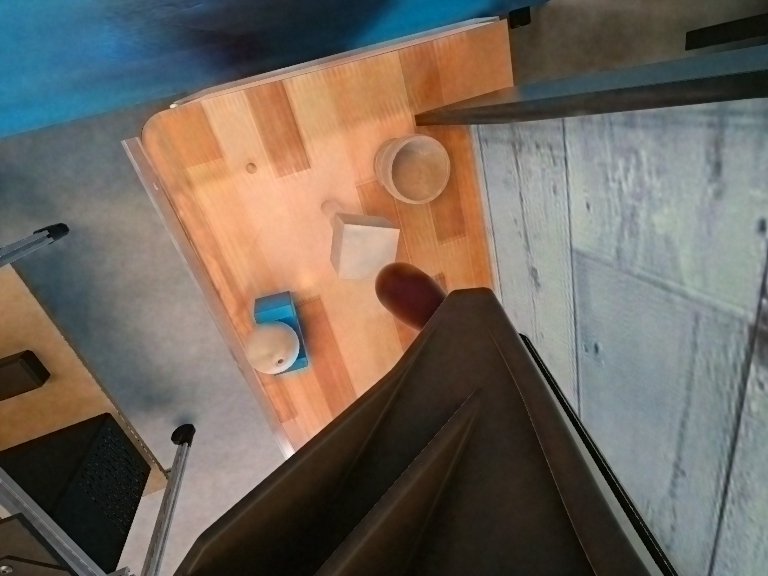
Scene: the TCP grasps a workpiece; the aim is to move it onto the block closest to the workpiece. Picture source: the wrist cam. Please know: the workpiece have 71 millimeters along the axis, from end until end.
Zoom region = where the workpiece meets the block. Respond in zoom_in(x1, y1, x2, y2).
zoom_in(310, 180, 480, 350)
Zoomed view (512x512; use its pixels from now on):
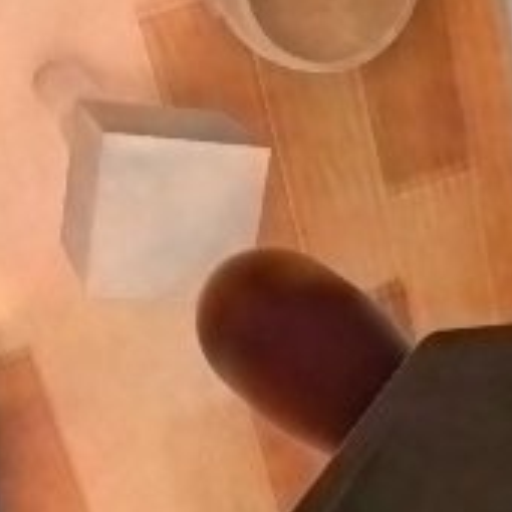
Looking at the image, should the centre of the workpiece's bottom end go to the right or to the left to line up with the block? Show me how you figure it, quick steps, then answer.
Leading end at [252, 306], block at [178, 222]
Gap along the axis ≈ 48.3 mm
Pushed straight on, it lands at [168, 204]
Its miss has a component of 9.5 px to the left
Scale that way ≈ 5.94 px/mm
Offset = 9.5 / 5.94 = 1.6 mm
=> Right
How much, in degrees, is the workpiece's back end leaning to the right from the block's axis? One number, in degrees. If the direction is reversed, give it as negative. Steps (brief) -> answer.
Leading end at [252, 306]
30 mm back along its center line: [352, 388]
If it were straight, that would be at [334, 406]
The difference has a component of 18.2 px to the right
At about 9.08 px/mm, that's 18.2 / 9.08 = 2.0 mm
Its back end leans asin(2.0 / 30) = 4° that way, so its leading end points to the left
=> 4
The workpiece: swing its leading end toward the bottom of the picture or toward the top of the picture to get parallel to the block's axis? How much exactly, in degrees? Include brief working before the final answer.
Leading end at [252, 306]
30 mm back along its center line: [352, 388]
If it were straight, that would be at [334, 406]
The difference has a component of 15.1 px toward the top of the picture
At about 8.68 px/mm, that's 15.1 / 8.68 = 1.7 mm
Its back end leans asin(1.7 / 30) = 3° that way, so its leading end points toward the bottom of the picture
=> 3 deg up
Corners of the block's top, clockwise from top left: [103, 130], [273, 147], [247, 305], [83, 296]
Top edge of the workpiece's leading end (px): [251, 244]
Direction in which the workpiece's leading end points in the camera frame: [-0.33, -0.30, 0.90]
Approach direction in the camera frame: [-0.26, -0.36, 0.90]
